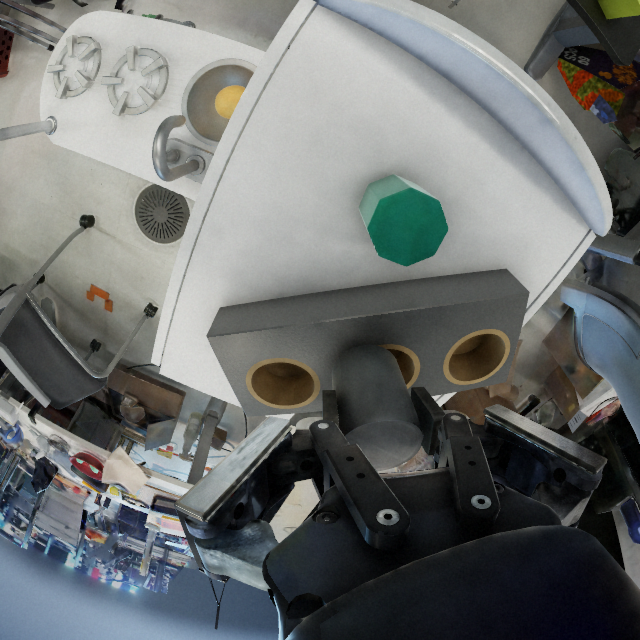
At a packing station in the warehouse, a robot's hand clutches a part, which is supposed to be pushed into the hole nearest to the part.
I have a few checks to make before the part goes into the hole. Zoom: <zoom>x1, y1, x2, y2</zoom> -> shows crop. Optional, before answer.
<zoom>270, 240, 490, 460</zoom>
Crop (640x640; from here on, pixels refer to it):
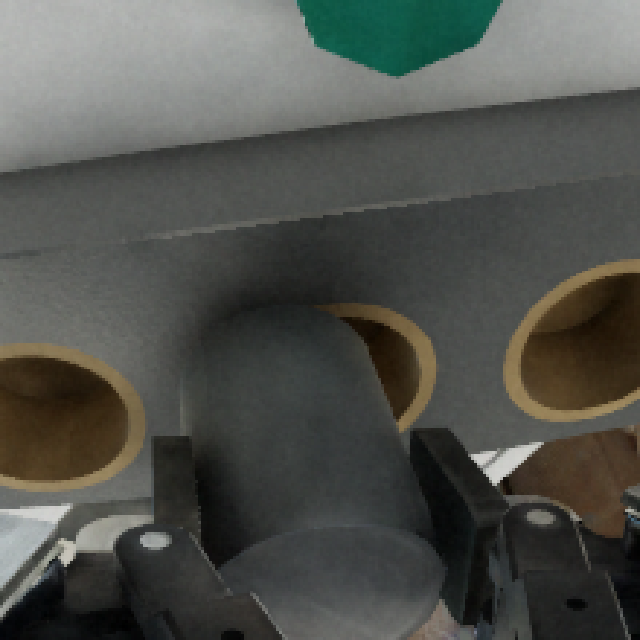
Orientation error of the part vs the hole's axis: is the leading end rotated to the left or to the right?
Left
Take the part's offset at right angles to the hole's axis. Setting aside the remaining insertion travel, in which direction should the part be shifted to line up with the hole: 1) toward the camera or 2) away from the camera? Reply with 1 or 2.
2
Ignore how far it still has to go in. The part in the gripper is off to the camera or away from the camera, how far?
To the camera, 10 mm.
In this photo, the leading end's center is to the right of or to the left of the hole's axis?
Left
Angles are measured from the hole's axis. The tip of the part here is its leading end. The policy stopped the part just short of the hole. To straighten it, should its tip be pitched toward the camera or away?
Its tip should be pitched toward the camera.
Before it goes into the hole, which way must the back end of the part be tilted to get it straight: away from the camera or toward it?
The back end must be tilted 6° away from the camera.
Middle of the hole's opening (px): (327, 390)
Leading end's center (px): (276, 383)
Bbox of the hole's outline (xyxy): [232, 317, 420, 452]
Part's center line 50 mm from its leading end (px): (311, 555)
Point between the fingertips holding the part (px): (299, 477)
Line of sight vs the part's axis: 39°
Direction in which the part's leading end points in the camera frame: [-0.01, -0.48, 0.88]
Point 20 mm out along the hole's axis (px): (340, 455)
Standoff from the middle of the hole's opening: 5 mm
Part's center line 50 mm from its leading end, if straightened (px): (301, 574)
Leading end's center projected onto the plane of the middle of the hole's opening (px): (274, 369)
